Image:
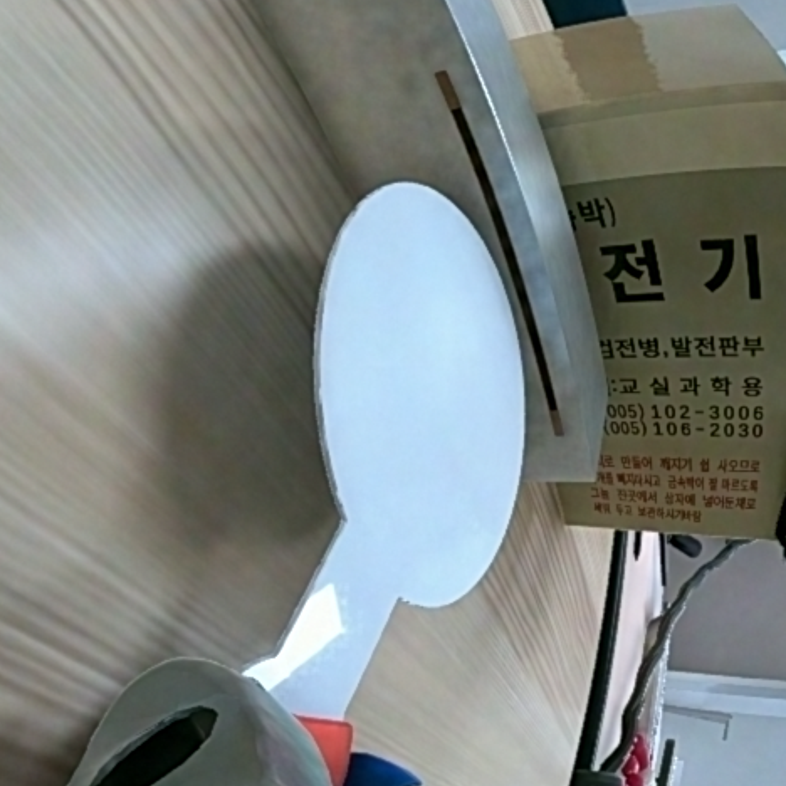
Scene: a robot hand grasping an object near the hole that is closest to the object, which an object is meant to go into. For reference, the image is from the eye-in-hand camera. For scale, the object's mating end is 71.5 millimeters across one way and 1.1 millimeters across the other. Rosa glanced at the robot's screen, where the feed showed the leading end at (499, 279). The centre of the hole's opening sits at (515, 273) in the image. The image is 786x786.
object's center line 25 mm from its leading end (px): (467, 353)
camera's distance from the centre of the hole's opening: 13.6 cm
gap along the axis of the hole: 2.7 mm
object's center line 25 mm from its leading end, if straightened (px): (472, 343)
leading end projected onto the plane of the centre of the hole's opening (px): (501, 274)

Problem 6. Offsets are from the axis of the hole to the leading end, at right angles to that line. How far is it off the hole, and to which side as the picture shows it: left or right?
2.7 mm to the left

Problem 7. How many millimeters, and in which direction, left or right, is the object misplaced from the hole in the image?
2.7 mm, left

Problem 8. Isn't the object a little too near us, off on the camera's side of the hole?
No

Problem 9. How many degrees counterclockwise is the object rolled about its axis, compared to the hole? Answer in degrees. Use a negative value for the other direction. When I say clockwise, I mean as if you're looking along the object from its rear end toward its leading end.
0.9

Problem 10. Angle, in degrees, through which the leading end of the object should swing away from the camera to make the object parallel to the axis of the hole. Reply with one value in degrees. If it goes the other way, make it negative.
6.3

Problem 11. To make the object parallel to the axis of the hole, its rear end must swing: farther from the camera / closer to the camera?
closer

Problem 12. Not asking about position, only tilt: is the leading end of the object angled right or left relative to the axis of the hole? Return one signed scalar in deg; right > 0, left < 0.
0.3

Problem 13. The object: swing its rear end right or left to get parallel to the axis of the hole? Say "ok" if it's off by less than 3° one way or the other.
ok
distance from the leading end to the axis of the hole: 3.1 mm
